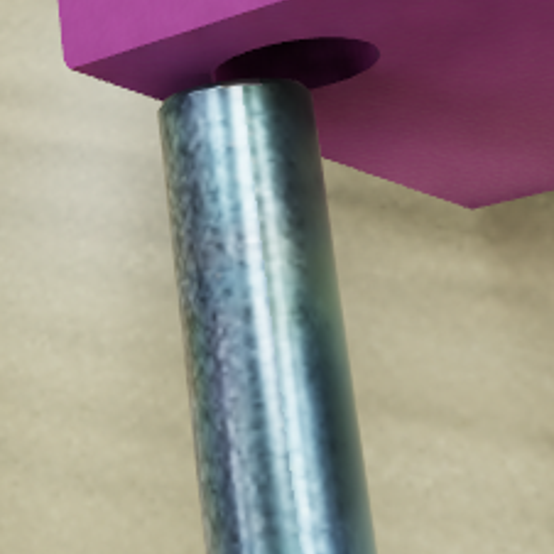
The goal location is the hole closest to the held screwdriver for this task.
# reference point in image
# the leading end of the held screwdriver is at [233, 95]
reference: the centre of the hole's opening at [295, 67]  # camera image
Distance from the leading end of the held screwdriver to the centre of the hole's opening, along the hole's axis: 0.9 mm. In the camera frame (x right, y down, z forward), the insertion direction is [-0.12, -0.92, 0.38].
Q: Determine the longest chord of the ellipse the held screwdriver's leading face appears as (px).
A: 156 px
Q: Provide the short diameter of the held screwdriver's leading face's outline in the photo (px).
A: 34 px
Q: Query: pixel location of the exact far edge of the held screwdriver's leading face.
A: [237, 111]
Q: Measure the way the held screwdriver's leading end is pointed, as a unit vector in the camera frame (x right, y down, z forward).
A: [-0.11, -0.94, 0.31]
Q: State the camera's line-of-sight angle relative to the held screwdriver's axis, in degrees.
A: 77.3°
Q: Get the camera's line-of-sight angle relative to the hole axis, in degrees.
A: 72.7°
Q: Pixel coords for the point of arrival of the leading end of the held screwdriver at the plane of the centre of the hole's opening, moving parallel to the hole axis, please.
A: [231, 83]
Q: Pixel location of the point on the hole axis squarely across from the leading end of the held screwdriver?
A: [297, 80]
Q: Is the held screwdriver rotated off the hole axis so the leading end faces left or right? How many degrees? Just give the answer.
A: Right, 1.1°
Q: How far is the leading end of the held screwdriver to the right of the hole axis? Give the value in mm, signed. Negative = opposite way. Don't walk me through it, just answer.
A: -4.3
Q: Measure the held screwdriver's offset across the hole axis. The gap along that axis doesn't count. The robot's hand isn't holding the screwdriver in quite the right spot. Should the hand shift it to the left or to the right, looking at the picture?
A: It should shift it to the right.
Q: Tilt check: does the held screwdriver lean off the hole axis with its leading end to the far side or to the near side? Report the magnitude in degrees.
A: Near side, 3.9°
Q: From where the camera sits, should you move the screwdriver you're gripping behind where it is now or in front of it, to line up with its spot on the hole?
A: In front
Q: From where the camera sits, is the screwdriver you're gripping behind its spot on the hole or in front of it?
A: Behind
